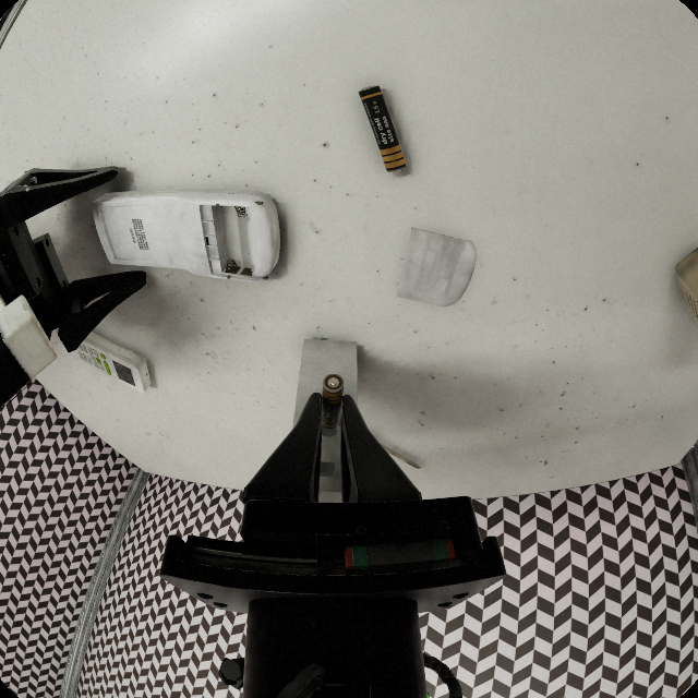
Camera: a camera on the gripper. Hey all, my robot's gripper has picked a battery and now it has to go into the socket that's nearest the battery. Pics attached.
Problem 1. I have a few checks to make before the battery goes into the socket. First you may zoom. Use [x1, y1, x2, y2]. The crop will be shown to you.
[270, 340, 380, 450]
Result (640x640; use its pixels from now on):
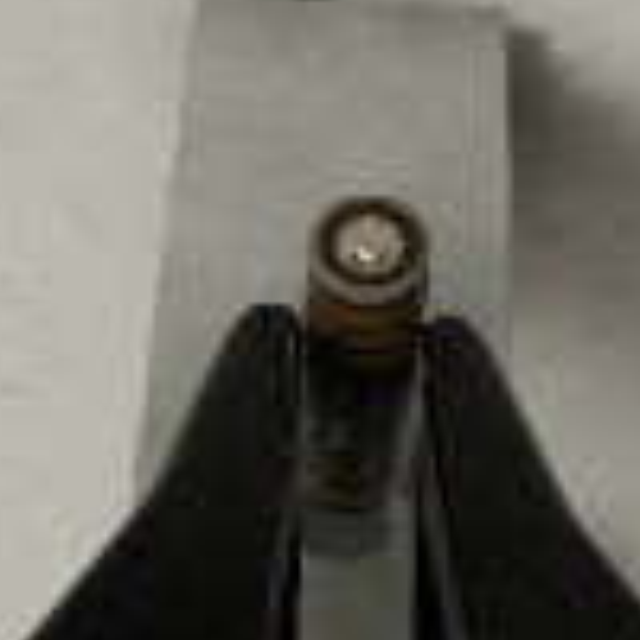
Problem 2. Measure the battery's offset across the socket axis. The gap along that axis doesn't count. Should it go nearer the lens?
Yes
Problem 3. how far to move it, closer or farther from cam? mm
closer, 3 mm
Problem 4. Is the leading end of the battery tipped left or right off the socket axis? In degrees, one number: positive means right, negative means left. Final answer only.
-1
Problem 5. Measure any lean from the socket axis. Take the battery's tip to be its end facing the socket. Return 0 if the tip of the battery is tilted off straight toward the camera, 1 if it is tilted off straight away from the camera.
1
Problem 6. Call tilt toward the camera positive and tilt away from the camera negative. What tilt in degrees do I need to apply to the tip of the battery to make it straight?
+5°
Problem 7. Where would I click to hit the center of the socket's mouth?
[339, 507]
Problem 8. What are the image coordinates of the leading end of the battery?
[350, 474]
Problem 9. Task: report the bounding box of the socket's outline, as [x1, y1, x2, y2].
[277, 455, 401, 561]
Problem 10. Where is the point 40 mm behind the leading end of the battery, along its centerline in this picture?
[368, 261]
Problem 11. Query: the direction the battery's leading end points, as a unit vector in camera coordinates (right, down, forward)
[-0.09, 0.62, 0.78]
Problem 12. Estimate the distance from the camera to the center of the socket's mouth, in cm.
19.2 cm
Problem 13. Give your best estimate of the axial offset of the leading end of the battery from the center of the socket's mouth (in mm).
2 mm
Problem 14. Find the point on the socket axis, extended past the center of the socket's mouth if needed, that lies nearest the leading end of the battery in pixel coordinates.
[339, 497]
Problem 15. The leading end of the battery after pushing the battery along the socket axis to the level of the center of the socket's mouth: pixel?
[349, 484]
